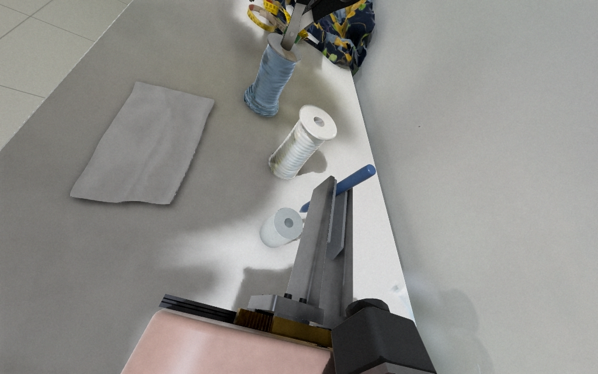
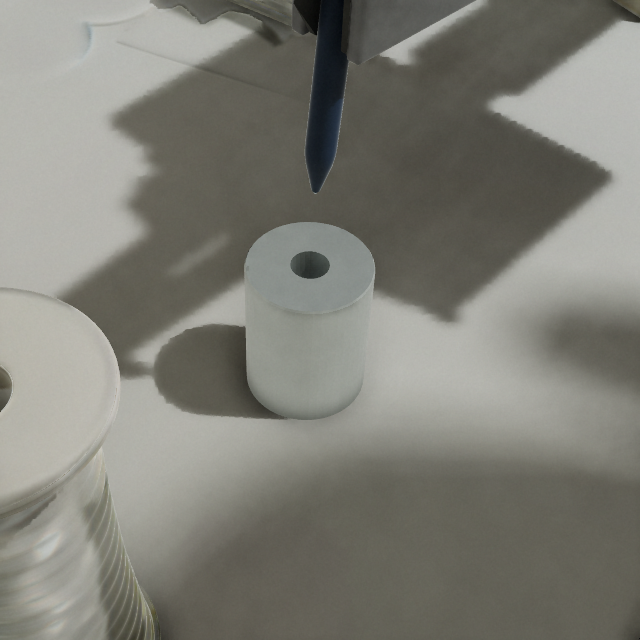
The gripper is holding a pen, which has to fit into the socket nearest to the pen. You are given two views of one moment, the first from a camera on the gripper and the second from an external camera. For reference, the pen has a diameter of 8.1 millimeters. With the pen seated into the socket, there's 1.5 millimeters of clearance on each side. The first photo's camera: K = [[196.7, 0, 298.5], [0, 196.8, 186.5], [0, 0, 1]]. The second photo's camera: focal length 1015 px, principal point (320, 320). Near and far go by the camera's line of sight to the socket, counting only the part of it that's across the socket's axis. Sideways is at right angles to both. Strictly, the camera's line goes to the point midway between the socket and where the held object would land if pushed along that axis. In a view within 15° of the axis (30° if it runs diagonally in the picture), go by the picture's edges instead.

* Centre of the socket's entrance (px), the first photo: (288, 222)
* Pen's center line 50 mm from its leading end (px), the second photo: (337, 17)
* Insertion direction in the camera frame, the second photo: [-0.04, 0.68, 0.73]
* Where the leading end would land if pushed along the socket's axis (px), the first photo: (287, 220)
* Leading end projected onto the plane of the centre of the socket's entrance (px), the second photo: (311, 272)
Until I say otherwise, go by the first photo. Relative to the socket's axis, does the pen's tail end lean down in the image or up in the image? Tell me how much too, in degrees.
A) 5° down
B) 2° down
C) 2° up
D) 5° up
B
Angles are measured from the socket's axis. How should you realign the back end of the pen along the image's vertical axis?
Tilt it up
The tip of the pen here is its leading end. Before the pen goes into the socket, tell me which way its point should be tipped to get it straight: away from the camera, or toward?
Toward
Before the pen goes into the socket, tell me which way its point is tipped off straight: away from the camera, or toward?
Away
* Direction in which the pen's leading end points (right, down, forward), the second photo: [-0.10, 0.72, 0.69]
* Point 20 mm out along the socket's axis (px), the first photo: (297, 217)
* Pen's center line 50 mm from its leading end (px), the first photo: (326, 195)
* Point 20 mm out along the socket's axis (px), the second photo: (312, 211)
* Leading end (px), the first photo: (299, 212)
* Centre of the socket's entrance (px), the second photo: (310, 264)
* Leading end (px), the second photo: (315, 194)
